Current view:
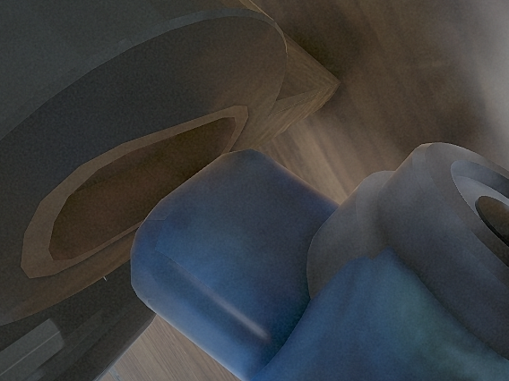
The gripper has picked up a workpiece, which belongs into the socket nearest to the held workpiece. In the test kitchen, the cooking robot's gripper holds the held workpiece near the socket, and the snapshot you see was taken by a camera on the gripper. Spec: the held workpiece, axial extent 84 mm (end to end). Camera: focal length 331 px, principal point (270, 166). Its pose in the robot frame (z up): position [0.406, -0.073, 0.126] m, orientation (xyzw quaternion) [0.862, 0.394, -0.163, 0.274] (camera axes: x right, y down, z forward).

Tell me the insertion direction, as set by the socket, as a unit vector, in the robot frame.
[-0.99, -0.14, 0.00]
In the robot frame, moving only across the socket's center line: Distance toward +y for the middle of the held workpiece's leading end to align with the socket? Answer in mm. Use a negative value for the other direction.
+1.5
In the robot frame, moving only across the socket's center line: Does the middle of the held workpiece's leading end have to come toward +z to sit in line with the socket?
Yes
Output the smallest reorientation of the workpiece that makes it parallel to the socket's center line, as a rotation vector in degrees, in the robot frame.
[1, -7, -6]
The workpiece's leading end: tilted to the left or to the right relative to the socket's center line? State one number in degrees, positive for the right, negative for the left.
-9
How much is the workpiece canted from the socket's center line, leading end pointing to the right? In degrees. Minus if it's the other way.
-9
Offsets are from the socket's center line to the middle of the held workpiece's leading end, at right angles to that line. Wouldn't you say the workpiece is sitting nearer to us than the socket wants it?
No
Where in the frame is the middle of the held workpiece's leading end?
(180, 196)
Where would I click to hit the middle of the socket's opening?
(159, 182)
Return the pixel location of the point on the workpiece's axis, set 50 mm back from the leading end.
(413, 365)
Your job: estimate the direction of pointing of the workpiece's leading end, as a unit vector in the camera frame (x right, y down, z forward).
[-0.82, -0.56, 0.12]
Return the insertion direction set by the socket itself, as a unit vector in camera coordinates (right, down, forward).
[-0.71, -0.68, 0.15]
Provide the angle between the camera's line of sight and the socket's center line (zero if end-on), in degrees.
70°
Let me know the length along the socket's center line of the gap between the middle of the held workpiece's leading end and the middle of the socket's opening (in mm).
3.7 mm
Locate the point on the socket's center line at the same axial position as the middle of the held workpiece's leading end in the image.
(173, 197)
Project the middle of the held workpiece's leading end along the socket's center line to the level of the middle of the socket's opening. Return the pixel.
(167, 182)
